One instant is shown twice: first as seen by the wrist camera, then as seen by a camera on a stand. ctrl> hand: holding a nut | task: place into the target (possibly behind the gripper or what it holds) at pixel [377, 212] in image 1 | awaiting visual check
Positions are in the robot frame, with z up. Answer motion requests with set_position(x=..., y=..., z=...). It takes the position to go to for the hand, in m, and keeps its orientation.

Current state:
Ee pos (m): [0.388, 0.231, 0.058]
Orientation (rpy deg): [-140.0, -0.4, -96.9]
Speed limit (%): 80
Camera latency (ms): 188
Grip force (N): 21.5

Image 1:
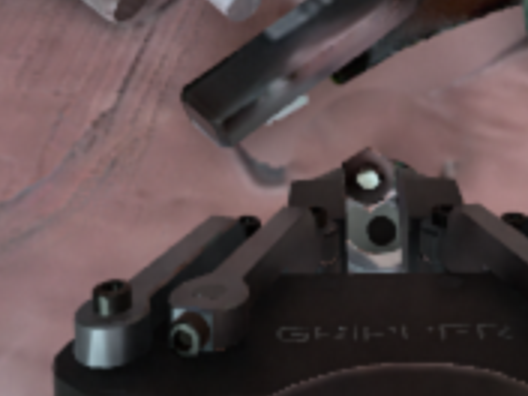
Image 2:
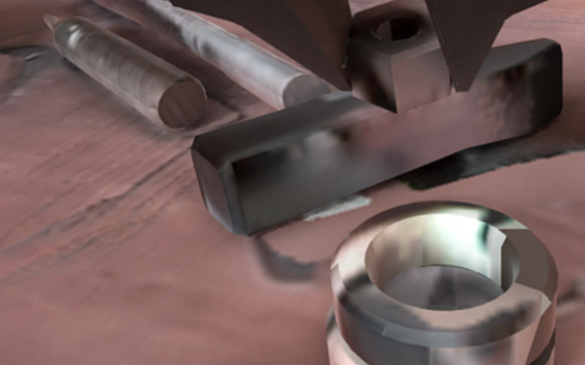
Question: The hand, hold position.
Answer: set_position(x=0.388, y=0.231, z=0.058)
